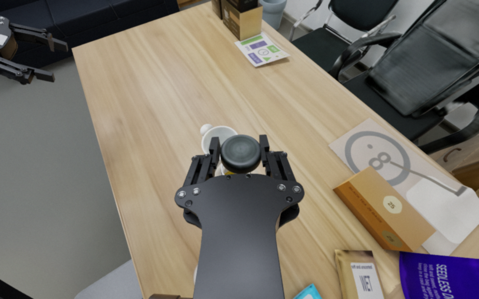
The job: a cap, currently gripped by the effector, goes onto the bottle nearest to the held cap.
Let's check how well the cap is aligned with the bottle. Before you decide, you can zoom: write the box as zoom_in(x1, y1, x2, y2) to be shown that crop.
zoom_in(190, 130, 290, 230)
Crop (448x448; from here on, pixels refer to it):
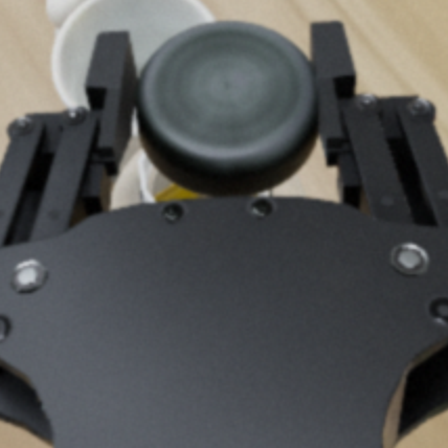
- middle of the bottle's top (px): (198, 167)
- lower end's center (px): (228, 118)
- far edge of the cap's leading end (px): (220, 48)
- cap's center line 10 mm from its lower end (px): (228, 93)
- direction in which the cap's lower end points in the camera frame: [0.02, 0.59, 0.81]
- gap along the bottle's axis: 56 mm
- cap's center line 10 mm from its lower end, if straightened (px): (227, 100)
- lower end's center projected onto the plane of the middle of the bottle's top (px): (231, 196)
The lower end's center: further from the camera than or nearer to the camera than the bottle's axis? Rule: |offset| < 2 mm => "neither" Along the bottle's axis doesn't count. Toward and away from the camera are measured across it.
nearer
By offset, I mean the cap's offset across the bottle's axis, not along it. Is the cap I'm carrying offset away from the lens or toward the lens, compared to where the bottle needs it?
It's offset toward the lens.
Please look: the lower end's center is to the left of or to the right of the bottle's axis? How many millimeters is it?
right, 9 mm
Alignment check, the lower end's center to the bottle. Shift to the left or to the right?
left
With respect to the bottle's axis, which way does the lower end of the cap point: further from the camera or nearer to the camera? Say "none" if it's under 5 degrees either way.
nearer
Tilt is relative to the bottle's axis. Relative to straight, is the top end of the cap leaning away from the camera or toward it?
It leans 9.9 degrees away from the camera.
